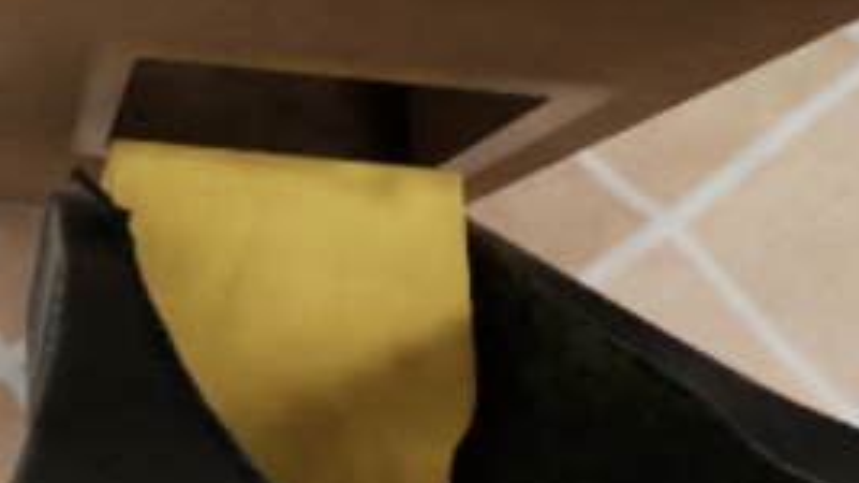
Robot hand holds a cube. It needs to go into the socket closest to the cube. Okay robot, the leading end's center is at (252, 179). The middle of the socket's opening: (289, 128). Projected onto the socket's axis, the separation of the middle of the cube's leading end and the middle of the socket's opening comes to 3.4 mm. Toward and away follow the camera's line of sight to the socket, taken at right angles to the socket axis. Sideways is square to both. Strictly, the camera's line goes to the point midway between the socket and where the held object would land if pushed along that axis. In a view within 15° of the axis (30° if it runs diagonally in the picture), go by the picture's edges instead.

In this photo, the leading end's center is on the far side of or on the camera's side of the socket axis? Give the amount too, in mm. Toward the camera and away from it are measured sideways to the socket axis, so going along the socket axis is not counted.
11 mm to the far side
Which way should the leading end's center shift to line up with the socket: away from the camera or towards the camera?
Towards
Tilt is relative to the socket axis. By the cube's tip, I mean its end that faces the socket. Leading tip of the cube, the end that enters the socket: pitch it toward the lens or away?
Away
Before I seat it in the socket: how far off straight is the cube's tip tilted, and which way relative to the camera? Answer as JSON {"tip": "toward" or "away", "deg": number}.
{"tip": "toward", "deg": 4}
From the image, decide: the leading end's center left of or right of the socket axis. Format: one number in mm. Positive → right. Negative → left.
-4
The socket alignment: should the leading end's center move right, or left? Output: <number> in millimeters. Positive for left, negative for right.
-4
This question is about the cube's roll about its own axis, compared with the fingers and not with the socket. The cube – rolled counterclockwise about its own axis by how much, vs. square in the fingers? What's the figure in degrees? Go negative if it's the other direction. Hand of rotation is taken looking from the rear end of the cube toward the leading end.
13
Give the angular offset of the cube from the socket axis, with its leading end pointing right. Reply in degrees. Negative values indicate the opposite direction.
0
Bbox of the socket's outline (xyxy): [103, 57, 558, 183]
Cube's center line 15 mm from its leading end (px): (250, 310)
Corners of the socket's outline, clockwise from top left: (135, 57), (558, 95), (410, 183), (103, 150)
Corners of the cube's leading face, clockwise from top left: (110, 137), (465, 168), (368, 213), (99, 186)
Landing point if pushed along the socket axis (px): (252, 150)
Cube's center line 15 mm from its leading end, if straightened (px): (251, 309)
